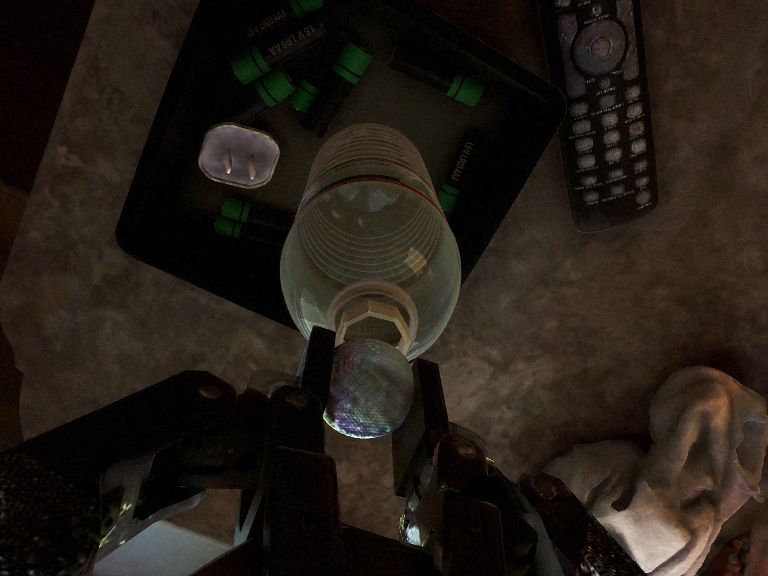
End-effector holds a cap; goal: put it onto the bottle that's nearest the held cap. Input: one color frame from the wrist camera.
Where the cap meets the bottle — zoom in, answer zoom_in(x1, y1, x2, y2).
zoom_in(260, 250, 470, 460)
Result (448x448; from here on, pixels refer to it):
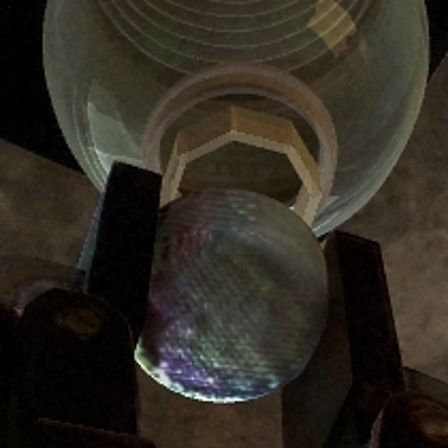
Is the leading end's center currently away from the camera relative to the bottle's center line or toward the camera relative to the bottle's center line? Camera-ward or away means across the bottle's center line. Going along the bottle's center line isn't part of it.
away
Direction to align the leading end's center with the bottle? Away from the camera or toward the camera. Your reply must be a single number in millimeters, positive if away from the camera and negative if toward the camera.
-8.2
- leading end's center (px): [225, 276]
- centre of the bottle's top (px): [240, 202]
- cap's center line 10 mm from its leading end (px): [223, 319]
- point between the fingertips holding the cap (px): [223, 256]
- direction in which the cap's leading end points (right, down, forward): [-0.01, -0.42, 0.91]
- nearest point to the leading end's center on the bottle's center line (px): [241, 221]
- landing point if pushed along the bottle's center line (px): [225, 255]
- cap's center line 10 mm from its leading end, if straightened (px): [225, 319]
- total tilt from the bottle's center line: 1.2°
